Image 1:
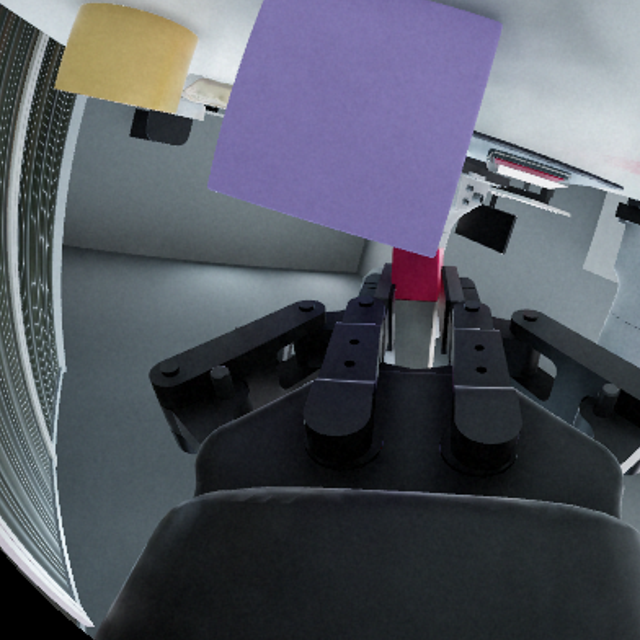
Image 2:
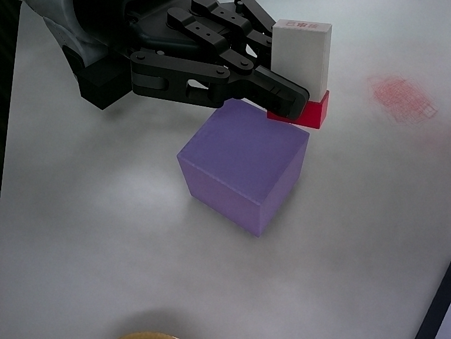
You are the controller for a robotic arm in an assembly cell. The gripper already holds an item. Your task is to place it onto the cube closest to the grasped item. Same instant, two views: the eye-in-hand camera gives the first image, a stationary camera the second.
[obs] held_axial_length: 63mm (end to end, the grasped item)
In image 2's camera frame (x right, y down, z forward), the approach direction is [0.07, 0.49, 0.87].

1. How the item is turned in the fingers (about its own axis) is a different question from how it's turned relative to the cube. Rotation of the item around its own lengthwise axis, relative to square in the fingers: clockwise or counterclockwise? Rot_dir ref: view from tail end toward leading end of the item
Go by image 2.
counterclockwise

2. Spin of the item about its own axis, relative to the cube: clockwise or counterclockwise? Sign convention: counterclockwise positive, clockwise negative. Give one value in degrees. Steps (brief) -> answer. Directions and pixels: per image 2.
Across its leading end, its midline runs from (271, 111) to (322, 122)
Matched to the cube, that would run from (273, 109) to (321, 124)
So it's rolled about 9° counterclockwise
Answer: +9

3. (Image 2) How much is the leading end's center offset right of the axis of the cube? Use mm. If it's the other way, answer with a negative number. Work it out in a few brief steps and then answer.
Leading end at (296, 116), cube at (243, 144)
Gap along the axis ≈ 9.3 mm
Pushed straight on, it lands at (294, 124)
Its miss has a component of 50.3 px right
Scale that way ≈ 1.41 px/mm
Offset = 50.3 / 1.41 = 35.7 mm
Answer: +35.7

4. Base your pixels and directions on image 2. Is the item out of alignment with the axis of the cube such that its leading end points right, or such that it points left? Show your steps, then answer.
Leading end at (296, 116)
50 mm back along its center line: (300, 47)
If it were straight, that would be at (305, 62)
The difference has a component of 4.7 px left
At about 1.74 px/mm, that's 4.7 / 1.74 = 2.7 mm
Its tail end leans asin(2.7 / 50) = 3° that way, so its leading end points right
Answer: right

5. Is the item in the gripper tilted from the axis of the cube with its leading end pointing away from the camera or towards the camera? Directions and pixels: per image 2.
towards

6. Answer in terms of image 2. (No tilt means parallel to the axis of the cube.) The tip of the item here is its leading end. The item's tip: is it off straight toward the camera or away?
Toward, by 18°.

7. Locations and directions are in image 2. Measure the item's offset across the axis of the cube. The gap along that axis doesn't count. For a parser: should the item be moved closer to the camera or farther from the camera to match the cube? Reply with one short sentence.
It should be moved closer to the camera.

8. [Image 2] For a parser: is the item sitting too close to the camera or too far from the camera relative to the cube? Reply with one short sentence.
It is too far from the camera.
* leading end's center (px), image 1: (420, 247)
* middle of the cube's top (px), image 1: (338, 208)
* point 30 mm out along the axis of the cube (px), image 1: (318, 286)
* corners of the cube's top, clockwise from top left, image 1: (204, 188), (285, 180), (425, 221), (435, 259)
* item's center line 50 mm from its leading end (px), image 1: (415, 362)
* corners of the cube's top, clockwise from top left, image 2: (229, 93), (310, 132), (259, 206), (175, 155)
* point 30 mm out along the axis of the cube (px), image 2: (241, 118)
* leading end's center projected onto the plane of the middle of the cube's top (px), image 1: (427, 226)

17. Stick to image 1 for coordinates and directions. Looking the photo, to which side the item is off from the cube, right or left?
Right

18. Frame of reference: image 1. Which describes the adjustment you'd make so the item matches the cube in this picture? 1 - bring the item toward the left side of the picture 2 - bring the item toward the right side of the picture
1
